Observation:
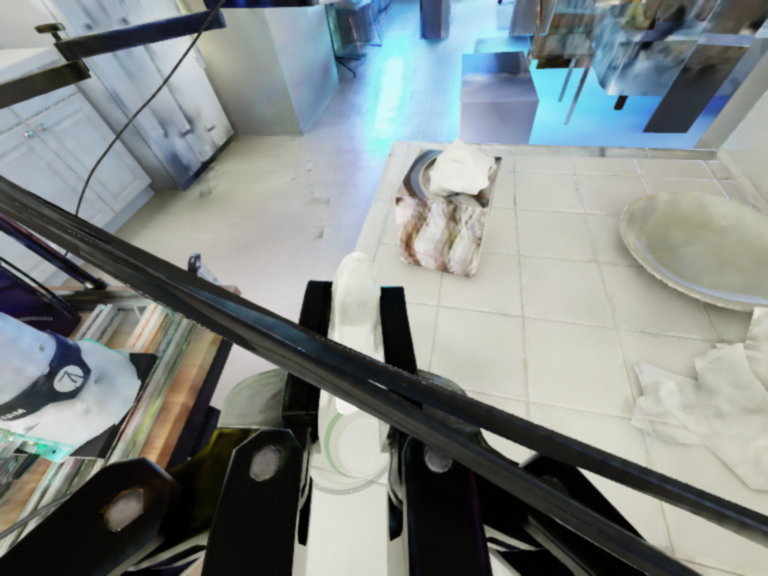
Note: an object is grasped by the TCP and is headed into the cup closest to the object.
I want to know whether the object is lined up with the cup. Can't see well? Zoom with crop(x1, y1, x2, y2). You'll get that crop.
crop(260, 296, 540, 576)
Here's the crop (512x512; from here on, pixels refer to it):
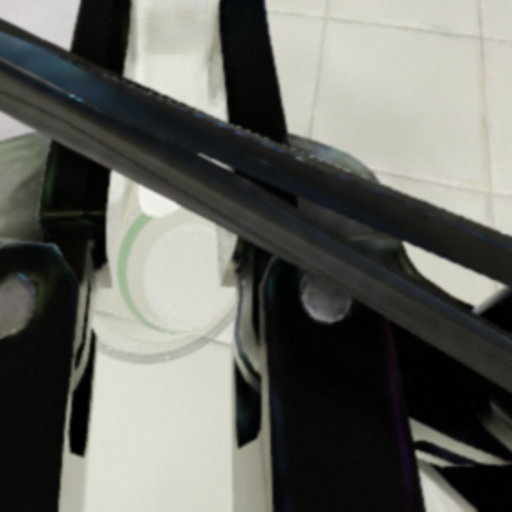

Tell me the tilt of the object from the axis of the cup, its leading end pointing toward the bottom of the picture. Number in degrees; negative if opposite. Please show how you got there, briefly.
Leading end at [154, 215]
50 mm back along its center line: [158, 175]
If it were straight, that would be at [120, 169]
The difference has a component of 5.4 px toward the bottom of the picture
At about 3.59 px/mm, that's 5.4 / 3.59 = 1.5 mm
Its back end leans asin(1.5 / 50) = 2° that way, so its leading end points toward the top of the picture
Final answer: -2

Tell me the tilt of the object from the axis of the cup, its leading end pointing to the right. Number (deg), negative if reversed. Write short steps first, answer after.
Leading end at [154, 215]
50 mm back along its center line: [158, 175]
If it were straight, that would be at [120, 169]
The difference has a component of 37.8 px to the right
At about 3.5 px/mm, that's 37.8 / 3.5 = 10.8 mm
Its back end leans asin(10.8 / 50) = 12° that way, so its leading end points to the left
Final answer: -12

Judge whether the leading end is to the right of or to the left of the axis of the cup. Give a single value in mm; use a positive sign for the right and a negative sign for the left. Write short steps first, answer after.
Leading end at [154, 215], cup at [154, 231]
Gap along the axis ≈ 49.6 mm
Pushed straight in, it lands at [177, 245]
Its miss has a component of 24.4 px to the right
Scale that way ≈ 2.3 px/mm
Offset = 24.4 / 2.3 = 10.6 mm
Final answer: 10.6

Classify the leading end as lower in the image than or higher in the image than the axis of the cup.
Lower
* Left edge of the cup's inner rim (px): [53, 233]
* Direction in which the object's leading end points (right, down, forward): [-0.13, 0.56, 0.82]
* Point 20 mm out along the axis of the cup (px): [144, 219]
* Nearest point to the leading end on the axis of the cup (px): [127, 199]
